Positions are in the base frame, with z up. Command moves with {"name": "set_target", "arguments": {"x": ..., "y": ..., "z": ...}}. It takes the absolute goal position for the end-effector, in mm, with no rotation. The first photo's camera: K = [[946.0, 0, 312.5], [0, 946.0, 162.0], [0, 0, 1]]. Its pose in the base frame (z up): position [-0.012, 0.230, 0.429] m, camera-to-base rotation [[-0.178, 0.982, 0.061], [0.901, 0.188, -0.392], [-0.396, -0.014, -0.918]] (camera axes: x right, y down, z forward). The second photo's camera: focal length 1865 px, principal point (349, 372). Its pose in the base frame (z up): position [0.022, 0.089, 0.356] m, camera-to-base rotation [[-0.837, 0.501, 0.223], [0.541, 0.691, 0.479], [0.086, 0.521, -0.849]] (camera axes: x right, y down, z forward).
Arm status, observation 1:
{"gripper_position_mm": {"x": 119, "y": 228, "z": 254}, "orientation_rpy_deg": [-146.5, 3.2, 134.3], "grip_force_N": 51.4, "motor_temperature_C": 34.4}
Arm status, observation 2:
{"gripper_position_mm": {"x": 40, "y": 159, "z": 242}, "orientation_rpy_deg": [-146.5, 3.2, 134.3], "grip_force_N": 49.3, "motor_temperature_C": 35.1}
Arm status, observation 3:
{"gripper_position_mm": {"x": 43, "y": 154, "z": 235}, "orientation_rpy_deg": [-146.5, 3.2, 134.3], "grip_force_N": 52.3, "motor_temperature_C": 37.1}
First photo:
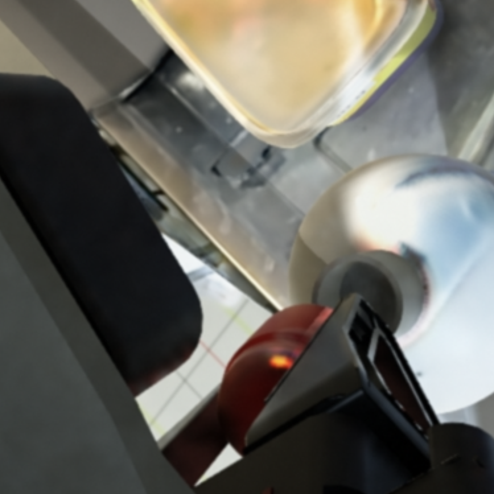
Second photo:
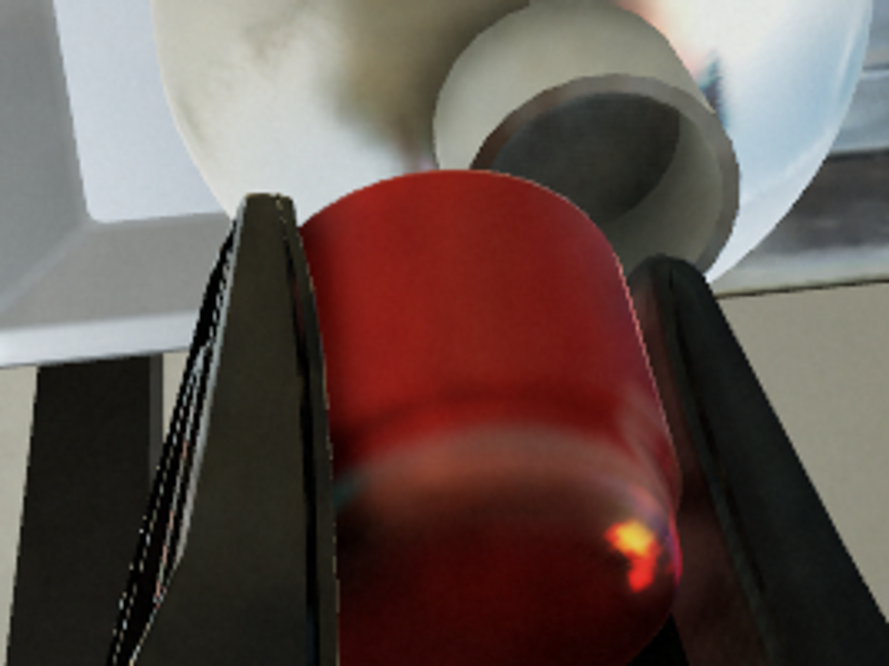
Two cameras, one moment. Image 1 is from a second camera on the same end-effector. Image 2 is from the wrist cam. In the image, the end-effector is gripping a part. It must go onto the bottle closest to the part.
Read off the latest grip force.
52.3 N
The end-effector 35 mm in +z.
{"name": "set_target", "arguments": {"x": 43, "y": 154, "z": 270}}
